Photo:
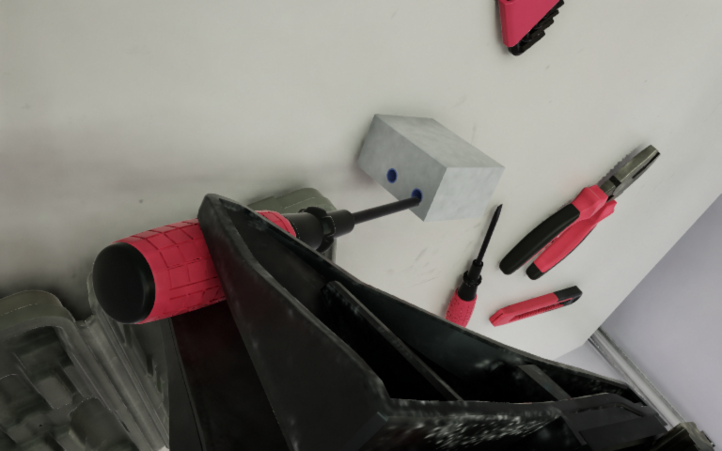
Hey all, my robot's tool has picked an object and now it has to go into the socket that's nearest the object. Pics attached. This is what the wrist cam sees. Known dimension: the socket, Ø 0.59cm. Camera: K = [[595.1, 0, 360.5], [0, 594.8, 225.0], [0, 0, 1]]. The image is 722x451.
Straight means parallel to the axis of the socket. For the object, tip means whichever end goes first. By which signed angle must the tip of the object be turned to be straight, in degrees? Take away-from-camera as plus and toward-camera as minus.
-19.4°

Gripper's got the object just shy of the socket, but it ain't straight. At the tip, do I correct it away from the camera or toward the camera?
Toward

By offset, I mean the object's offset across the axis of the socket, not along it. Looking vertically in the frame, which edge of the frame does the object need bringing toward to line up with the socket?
The top edge

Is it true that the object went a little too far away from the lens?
No

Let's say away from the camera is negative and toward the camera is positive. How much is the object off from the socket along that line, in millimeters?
+5.6 mm

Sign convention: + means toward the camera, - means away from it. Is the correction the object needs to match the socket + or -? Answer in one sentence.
The correction is -.

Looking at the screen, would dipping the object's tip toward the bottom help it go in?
Yes

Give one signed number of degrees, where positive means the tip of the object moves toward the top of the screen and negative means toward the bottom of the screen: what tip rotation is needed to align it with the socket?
-5.1

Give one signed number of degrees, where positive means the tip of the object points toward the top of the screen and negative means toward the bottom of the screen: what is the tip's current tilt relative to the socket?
5.1
